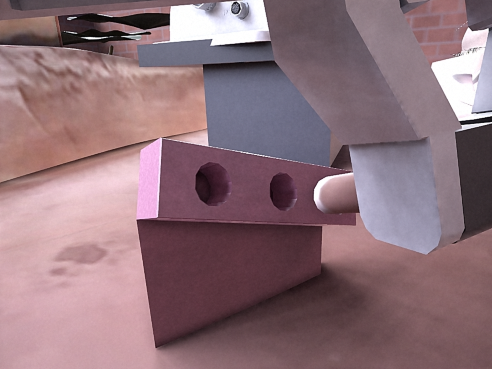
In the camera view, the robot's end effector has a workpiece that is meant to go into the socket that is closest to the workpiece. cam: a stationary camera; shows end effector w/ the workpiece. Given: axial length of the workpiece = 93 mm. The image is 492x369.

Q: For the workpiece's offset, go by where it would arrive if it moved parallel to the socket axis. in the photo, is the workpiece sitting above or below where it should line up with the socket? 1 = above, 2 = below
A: 2
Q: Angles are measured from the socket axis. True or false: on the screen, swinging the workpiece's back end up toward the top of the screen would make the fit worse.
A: False
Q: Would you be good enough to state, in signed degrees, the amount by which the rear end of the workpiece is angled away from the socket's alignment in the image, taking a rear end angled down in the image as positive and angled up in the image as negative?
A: +3°
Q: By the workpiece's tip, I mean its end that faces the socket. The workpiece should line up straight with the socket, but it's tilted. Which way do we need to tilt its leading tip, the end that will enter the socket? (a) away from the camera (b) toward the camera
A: b
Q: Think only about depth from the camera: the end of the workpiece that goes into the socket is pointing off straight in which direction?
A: Away from the camera
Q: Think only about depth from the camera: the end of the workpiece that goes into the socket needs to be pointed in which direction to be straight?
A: Toward the camera
